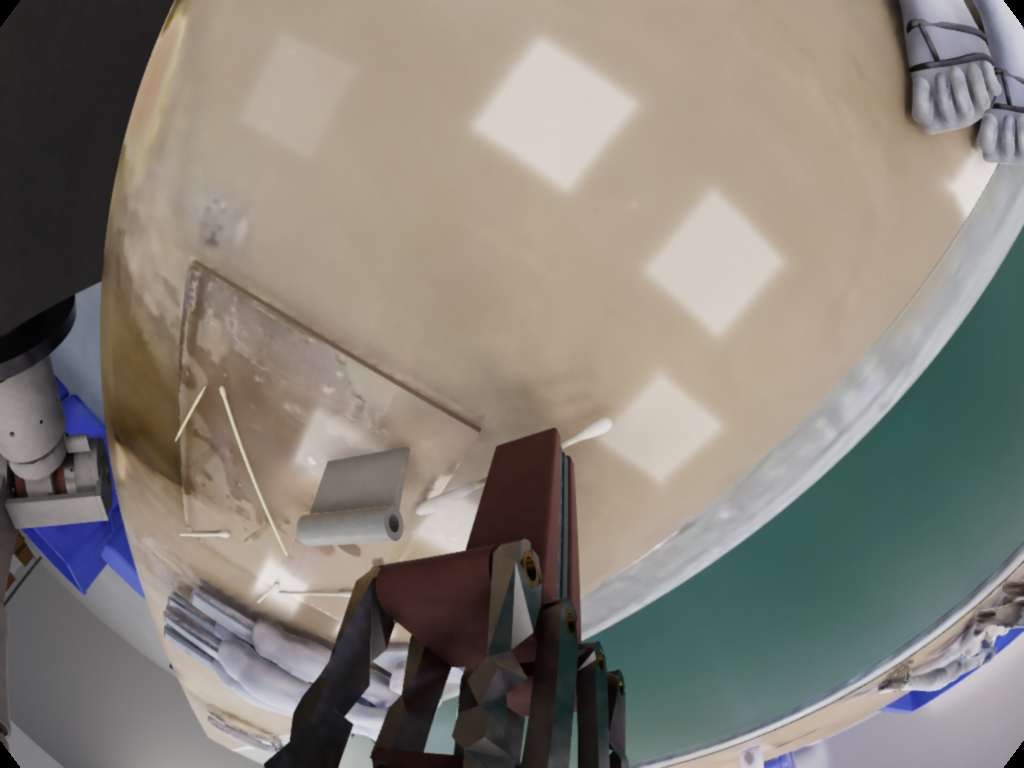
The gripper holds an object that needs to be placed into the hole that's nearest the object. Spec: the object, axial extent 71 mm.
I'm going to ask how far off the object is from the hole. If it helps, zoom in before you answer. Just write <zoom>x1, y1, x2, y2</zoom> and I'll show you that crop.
<zoom>350, 430, 480, 560</zoom>
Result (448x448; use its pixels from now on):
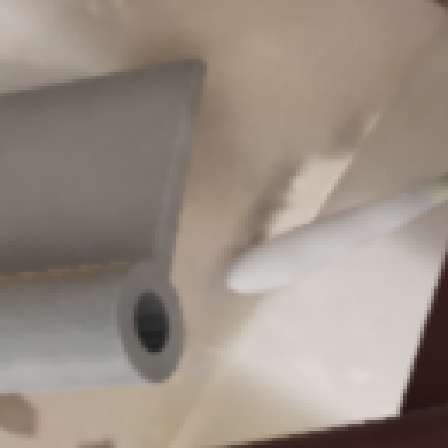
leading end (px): (228, 282)
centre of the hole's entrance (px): (151, 322)
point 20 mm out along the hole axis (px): (331, 302)
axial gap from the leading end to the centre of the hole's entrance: 9 mm
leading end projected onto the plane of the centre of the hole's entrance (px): (155, 291)
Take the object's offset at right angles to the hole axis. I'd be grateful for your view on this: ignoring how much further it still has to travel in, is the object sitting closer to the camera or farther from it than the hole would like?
farther
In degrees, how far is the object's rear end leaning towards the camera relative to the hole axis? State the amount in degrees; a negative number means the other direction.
-7
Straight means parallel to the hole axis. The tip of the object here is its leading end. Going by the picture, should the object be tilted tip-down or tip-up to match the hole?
tip-up
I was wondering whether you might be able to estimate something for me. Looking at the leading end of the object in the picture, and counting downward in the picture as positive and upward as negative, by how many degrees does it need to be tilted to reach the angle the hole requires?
-16°
